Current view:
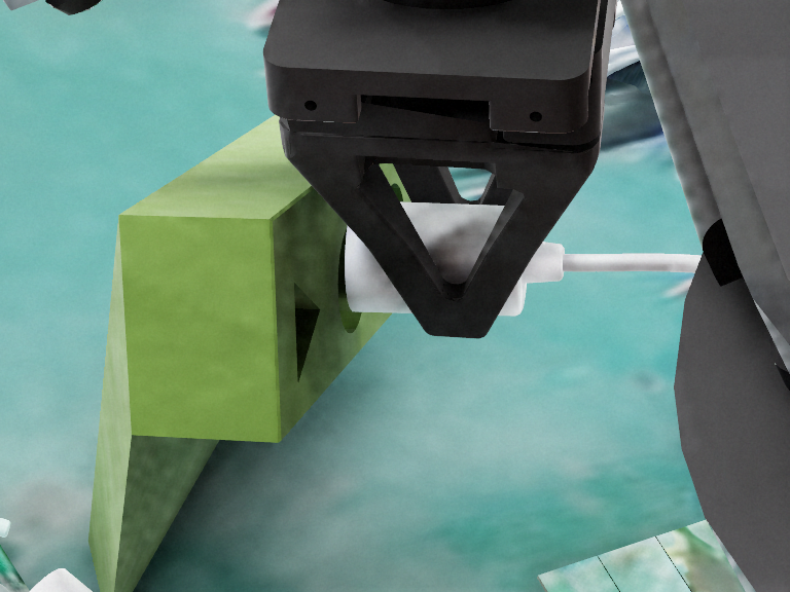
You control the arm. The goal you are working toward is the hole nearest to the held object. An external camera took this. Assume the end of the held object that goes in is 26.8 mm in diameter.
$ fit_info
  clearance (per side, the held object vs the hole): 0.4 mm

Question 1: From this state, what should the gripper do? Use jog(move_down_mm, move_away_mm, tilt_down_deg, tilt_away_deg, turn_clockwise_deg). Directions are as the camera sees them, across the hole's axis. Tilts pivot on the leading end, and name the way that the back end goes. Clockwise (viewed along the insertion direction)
jog(5.1, 7.0, 0, -5, 0)

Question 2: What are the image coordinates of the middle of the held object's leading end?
(354, 256)

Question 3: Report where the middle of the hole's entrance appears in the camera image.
(352, 277)

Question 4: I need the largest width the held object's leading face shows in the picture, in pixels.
111 px

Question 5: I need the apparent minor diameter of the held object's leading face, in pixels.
19 px

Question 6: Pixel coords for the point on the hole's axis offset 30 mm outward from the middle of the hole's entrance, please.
(472, 281)

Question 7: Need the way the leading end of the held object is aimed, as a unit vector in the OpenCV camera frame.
[-0.99, -0.03, 0.15]

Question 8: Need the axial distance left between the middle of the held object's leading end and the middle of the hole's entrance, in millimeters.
2.1 mm

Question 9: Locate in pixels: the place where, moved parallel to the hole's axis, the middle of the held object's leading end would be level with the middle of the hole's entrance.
(345, 255)

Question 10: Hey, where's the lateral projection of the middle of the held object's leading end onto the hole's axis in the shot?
(360, 277)
